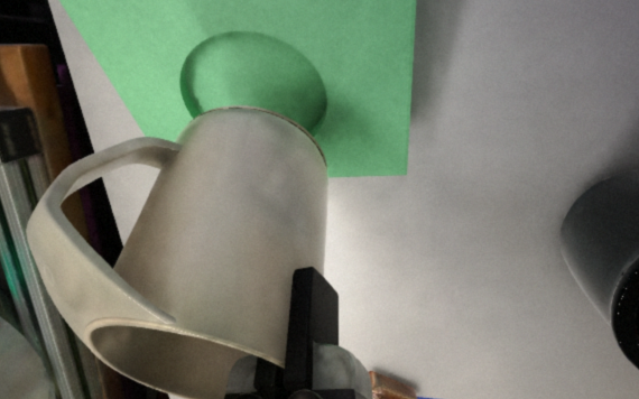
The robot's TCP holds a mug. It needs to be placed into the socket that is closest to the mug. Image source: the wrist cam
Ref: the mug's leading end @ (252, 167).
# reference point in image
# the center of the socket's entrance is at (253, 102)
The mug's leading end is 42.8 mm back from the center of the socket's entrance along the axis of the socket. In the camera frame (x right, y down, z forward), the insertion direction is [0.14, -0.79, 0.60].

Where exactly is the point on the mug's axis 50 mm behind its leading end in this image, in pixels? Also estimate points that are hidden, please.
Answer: (231, 249)
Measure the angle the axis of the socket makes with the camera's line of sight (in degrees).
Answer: 40°
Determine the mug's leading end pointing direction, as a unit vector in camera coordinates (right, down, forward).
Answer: [0.13, -0.77, 0.63]
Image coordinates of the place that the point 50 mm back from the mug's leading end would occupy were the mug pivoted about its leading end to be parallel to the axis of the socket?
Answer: (230, 251)
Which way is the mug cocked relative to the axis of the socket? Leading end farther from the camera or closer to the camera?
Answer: Farther
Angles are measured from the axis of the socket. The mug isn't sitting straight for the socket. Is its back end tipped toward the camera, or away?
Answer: Toward
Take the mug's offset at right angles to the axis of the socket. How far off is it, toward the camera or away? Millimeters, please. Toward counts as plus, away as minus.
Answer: -4.5 mm
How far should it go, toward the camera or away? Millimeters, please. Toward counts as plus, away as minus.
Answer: +4.5 mm
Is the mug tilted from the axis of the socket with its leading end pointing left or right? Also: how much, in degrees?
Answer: 0°
